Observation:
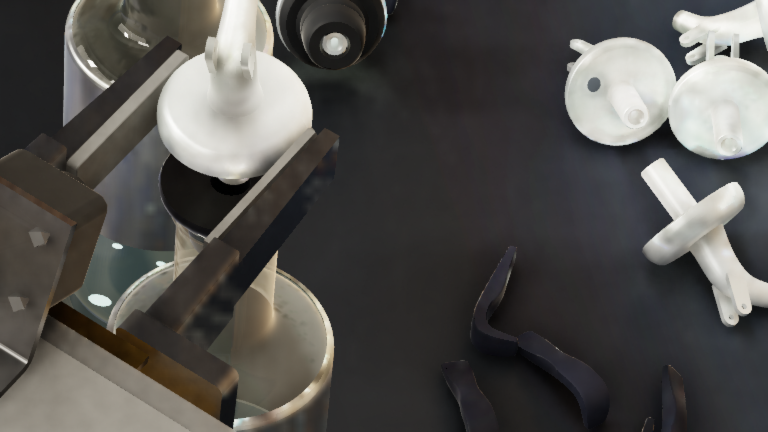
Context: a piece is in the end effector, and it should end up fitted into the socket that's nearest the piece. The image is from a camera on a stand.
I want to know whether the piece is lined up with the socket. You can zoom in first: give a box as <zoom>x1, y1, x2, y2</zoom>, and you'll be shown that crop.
<zoom>150, 70, 310, 230</zoom>
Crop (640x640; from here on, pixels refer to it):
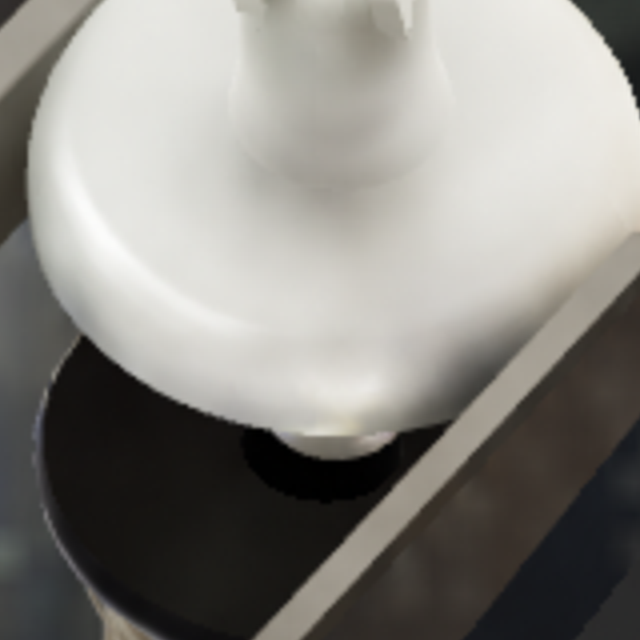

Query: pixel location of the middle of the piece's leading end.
(335, 407)

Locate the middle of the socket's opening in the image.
(322, 443)

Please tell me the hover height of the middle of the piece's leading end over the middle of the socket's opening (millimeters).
3

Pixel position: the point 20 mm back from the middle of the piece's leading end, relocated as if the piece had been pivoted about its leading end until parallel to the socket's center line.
(352, 163)

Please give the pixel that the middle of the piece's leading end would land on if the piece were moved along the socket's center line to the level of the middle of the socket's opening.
(333, 447)

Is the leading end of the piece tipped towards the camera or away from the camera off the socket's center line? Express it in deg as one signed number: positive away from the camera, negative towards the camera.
5

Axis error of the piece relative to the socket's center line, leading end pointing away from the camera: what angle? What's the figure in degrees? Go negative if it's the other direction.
5

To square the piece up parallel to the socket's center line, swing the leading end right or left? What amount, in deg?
2 deg left

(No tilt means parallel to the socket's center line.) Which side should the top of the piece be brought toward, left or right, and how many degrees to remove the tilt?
Right, 2°
